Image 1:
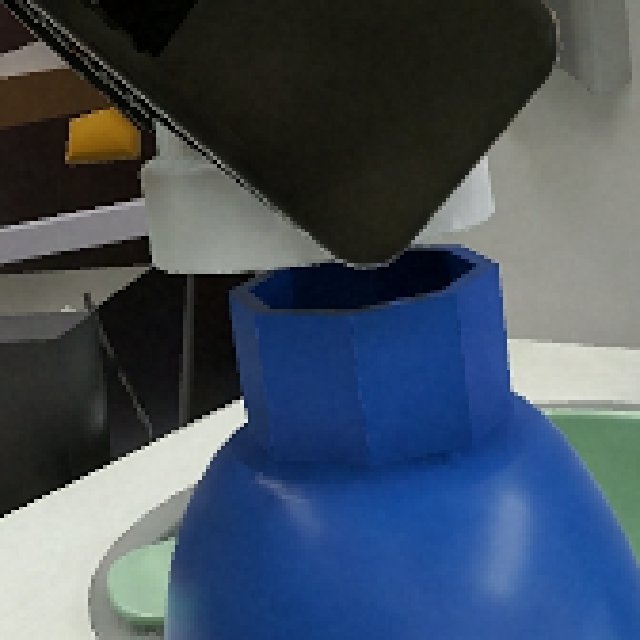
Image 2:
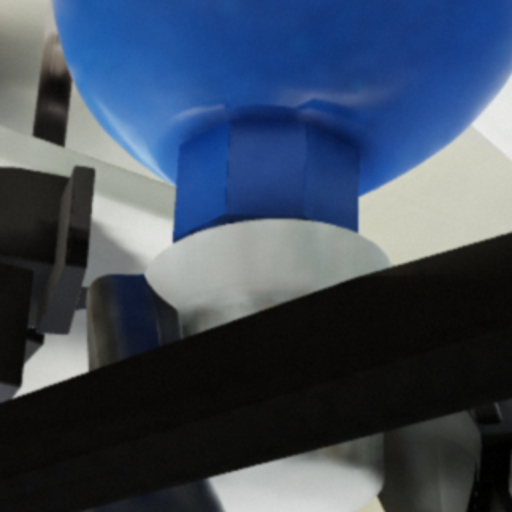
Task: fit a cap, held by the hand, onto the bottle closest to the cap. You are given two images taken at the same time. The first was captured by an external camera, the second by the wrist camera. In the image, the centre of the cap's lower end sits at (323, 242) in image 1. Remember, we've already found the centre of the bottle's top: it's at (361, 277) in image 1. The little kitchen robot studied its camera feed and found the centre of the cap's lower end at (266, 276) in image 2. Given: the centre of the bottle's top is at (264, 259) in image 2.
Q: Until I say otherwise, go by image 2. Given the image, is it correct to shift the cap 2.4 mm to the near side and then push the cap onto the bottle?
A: No. That move goes the wrong way. Tilt the cap's back end 6° left, pivoting on its leading end. Shift the cap 2.4 mm to the far side. Then push it straight on.

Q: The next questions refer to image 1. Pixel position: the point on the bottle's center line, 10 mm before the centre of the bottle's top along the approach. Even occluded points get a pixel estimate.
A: (344, 145)

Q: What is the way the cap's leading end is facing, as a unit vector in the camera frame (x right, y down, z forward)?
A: [0.17, 0.97, 0.15]

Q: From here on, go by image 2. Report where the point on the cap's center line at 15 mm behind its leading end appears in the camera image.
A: (278, 413)

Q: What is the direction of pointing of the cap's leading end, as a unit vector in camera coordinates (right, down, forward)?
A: [-0.01, -0.88, 0.47]

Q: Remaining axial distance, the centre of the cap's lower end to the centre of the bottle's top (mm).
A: 3.1 mm

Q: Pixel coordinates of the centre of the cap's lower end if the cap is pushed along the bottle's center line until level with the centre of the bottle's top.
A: (267, 248)

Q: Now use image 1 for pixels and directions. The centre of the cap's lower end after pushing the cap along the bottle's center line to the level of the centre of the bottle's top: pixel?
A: (329, 283)
